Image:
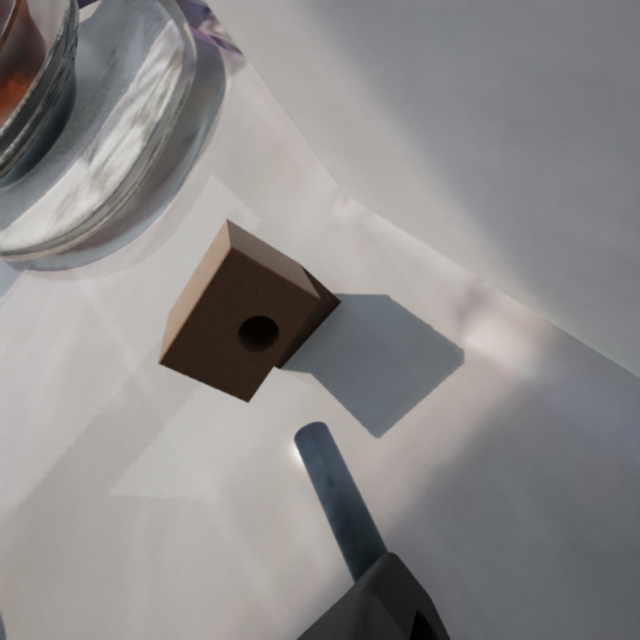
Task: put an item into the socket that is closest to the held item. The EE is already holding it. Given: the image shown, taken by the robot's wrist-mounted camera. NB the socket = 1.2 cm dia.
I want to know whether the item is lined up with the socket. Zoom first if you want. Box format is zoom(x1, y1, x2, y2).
zoom(130, 310, 430, 610)
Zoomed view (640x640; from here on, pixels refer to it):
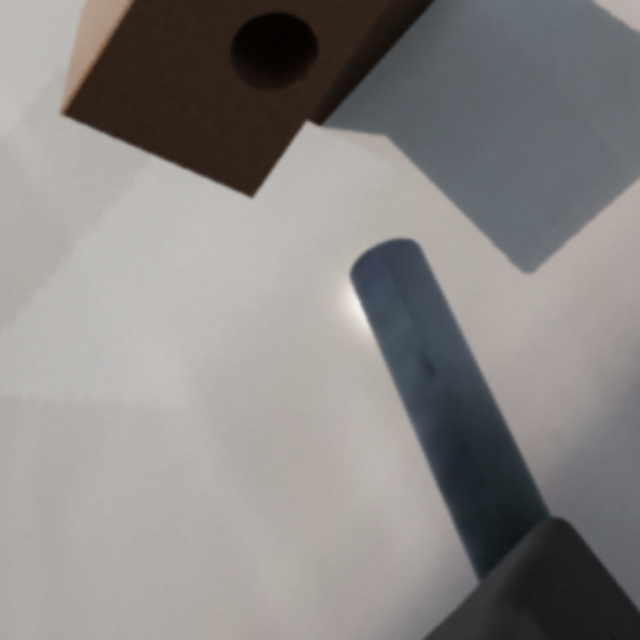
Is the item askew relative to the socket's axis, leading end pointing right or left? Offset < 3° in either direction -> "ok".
Left
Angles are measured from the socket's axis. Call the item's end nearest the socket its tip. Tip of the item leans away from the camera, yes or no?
No
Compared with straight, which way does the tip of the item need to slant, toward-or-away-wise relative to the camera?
Away from the camera
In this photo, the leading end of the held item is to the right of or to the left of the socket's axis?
Right
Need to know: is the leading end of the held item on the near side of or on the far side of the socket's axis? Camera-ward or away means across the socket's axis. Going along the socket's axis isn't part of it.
Far side
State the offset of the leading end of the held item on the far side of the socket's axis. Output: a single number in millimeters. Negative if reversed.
24
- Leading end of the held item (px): (382, 257)
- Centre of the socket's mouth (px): (274, 52)
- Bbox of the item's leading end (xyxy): [346, 233, 418, 279]
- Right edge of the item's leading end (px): (418, 241)
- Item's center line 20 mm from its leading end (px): (447, 398)
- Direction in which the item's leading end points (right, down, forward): [-0.40, -0.70, 0.60]
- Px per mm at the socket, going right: 7.4
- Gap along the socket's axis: 19 mm
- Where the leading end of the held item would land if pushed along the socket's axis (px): (358, 179)
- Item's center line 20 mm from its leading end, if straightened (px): (417, 366)
